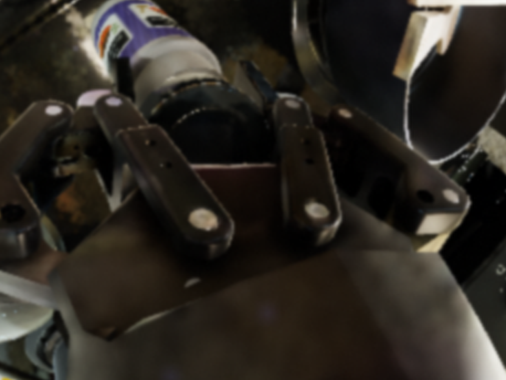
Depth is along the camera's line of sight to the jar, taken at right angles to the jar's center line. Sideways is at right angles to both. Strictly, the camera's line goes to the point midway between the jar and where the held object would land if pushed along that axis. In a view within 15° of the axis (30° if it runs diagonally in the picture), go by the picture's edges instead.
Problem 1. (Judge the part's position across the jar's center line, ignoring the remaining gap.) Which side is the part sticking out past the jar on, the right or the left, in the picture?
left
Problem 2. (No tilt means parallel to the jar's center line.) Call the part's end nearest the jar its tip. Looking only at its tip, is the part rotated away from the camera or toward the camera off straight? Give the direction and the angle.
Away from the camera, 18°
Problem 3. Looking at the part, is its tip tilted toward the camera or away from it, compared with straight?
away
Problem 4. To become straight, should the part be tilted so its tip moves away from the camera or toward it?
It should be tilted so its tip moves toward the camera.
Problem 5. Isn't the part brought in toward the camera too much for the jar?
Yes
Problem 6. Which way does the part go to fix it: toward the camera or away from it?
Away from the camera, 3 mm.
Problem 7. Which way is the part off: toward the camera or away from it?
Toward the camera, 3 mm.
